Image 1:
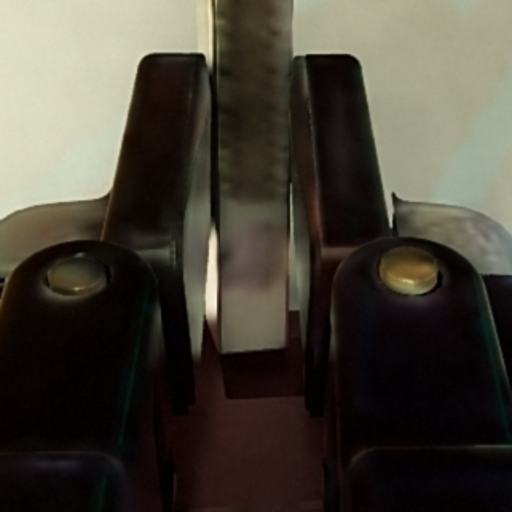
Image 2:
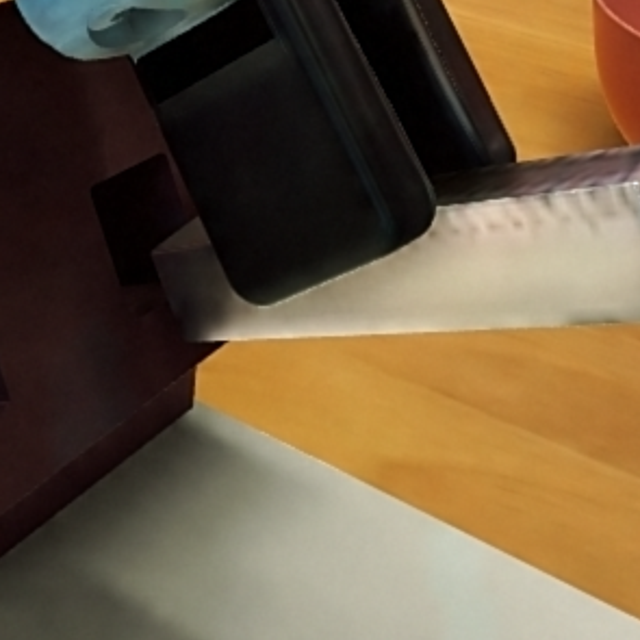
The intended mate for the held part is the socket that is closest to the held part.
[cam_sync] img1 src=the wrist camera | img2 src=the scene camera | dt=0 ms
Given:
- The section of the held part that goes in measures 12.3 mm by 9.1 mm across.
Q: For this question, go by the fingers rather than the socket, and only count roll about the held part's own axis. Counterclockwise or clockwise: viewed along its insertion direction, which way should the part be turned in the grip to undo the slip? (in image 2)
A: It should be turned clockwise in the grip.
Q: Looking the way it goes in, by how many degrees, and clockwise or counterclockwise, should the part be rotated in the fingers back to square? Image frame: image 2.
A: It should be rotated 11° clockwise back to square.
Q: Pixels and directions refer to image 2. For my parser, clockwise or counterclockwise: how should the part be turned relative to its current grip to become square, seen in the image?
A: clockwise
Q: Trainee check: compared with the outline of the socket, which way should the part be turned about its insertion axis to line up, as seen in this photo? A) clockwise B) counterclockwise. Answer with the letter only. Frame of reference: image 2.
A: A
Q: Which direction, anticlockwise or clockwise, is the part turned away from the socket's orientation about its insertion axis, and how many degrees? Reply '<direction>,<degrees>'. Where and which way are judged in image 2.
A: anticlockwise,5
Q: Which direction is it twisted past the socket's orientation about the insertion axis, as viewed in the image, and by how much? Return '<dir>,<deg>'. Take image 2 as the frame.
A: counterclockwise,5
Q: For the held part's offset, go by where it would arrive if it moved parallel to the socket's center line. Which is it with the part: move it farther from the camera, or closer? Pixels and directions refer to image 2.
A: Move it closer to the camera, 4.3 mm.
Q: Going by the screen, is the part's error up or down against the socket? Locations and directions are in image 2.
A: The error is down on the screen.
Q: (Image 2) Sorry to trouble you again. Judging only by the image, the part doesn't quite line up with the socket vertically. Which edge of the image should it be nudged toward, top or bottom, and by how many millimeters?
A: Top, 5.2 mm
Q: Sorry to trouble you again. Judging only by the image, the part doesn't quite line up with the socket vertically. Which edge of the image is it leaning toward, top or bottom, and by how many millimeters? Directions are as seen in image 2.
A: Bottom, 5.2 mm
